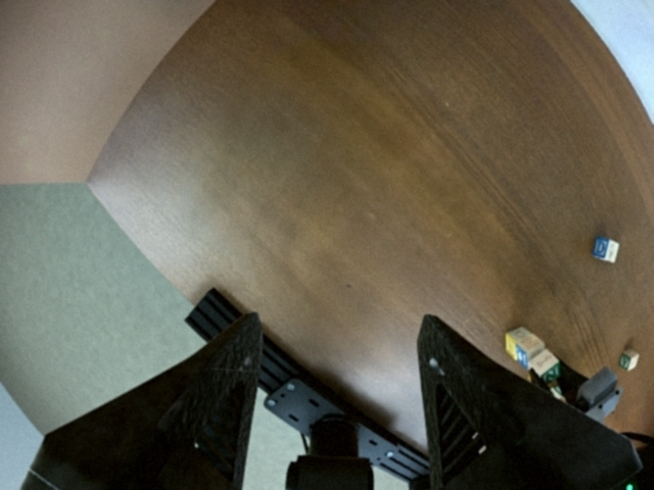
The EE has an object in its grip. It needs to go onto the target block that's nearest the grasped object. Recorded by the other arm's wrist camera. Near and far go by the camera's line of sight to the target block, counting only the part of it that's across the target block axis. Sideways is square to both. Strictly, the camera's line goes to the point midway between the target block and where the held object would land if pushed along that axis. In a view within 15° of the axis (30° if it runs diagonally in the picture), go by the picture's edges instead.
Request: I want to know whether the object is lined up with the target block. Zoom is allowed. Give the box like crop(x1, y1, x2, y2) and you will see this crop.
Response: crop(470, 320, 580, 430)
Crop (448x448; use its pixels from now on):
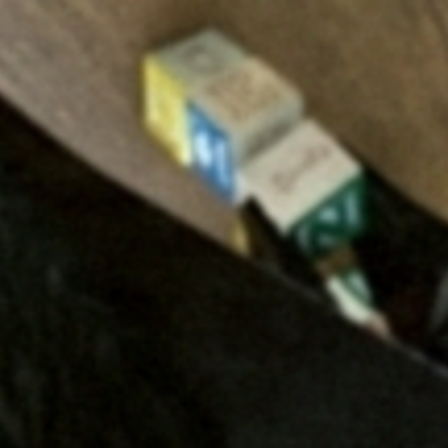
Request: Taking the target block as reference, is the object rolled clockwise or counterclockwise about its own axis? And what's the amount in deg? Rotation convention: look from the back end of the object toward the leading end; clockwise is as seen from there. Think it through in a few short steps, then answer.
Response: Across its leading end, its midline runs from (240, 199) to (314, 145)
Matched to the target block, that would run from (239, 194) to (314, 149)
So it's rolled about 8° counterclockwise
=> counterclockwise, 8°
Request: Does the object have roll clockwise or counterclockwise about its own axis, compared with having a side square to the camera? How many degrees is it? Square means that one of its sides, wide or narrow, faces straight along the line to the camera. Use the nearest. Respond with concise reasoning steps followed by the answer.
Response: Across its leading end, its midline runs from (240, 199) to (314, 145)
Square to the camera, that would run from (244, 206) to (311, 137)
So it's rolled about 19° clockwise
=> clockwise, 19°
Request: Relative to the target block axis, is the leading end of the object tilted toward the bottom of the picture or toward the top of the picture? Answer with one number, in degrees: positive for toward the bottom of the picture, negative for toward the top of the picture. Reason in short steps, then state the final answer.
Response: Leading end at (277, 172)
30 mm back along its center line: (328, 227)
If it were straight, that would be at (328, 219)
The difference has a component of 6.1 px toward the bottom of the picture
At about 3.42 px/mm, that's 6.1 / 3.42 = 1.8 mm
Its back end leans asin(1.8 / 30) = 3° that way, so its leading end points toward the top of the picture
=> -3
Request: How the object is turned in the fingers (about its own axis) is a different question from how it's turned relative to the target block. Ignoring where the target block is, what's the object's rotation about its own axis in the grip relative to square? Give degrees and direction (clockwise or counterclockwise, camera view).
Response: 7° counterclockwise
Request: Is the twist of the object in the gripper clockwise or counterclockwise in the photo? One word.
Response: counterclockwise
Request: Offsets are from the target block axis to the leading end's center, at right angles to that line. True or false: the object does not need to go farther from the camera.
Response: True
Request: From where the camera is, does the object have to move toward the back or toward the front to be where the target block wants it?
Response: front
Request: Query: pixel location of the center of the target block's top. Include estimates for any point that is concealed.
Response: (269, 151)
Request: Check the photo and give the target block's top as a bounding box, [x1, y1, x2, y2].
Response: [227, 92, 308, 208]
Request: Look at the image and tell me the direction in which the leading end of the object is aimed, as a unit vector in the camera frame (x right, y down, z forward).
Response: [-0.01, -0.27, 0.96]
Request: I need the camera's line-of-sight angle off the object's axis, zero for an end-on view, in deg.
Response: 56°
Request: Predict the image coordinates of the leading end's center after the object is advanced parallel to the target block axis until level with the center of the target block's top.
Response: (270, 165)
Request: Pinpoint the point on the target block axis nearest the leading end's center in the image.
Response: (276, 158)
